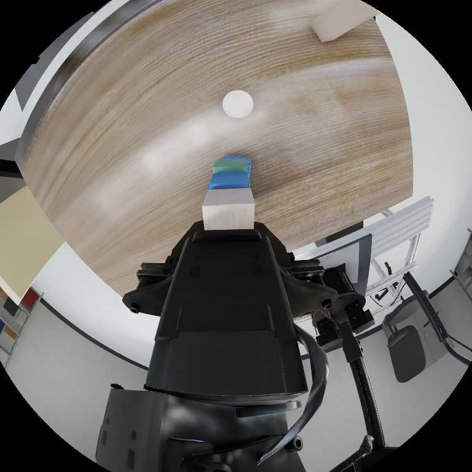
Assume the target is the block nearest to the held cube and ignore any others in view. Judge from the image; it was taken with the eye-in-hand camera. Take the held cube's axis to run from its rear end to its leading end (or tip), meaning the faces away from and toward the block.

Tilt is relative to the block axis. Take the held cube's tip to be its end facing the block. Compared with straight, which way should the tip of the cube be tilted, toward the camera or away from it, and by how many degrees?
Toward the camera, 3°

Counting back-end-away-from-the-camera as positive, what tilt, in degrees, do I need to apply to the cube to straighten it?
3 degrees

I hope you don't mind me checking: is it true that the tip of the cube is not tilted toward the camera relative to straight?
Yes

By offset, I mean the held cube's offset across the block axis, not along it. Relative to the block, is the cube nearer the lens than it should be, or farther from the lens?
Farther
